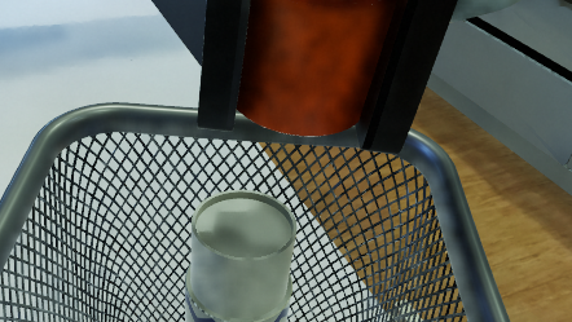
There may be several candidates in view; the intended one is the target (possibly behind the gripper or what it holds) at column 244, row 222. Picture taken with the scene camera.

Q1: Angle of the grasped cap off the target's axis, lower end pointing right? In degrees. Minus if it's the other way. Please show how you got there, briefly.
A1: Lower end at [295, 95]
10 mm back along its center line: [305, 47]
If it were straight, that would be at [303, 46]
The difference has a component of 2.8 px right
At about 5.51 px/mm, that's 2.8 / 5.51 = 0.5 mm
Its rear end leans asin(0.5 / 10) = 3° that way, so its lower end points left
Final answer: -3
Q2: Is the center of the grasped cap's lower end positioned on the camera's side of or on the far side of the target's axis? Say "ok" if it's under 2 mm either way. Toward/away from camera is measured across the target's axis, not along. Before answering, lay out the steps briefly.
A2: Lower end at [295, 95], target at [244, 222]
Gap along the axis ≈ 28.9 mm
Pushed straight on, it lands at [278, 206]
Its miss has a component of 19.7 px away from the camera
Scale that way ≈ 2.92 px/mm
Offset = 19.7 / 2.92 = 6.7 mm
Final answer: far side
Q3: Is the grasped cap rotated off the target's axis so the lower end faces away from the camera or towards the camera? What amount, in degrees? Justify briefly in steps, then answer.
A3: If it were straight, the grasped cap would be seen about 61° from end-on
It's seen about 59° from end-on
Its rear end leans 61 - 59 = 2° towards the camera, so its lower end points away from the camera
Final answer: away, 2°
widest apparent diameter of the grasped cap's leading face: 140 px
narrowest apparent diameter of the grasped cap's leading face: 75 px
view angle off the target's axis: 48°
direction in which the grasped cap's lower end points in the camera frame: [-0.08, 0.69, 0.72]
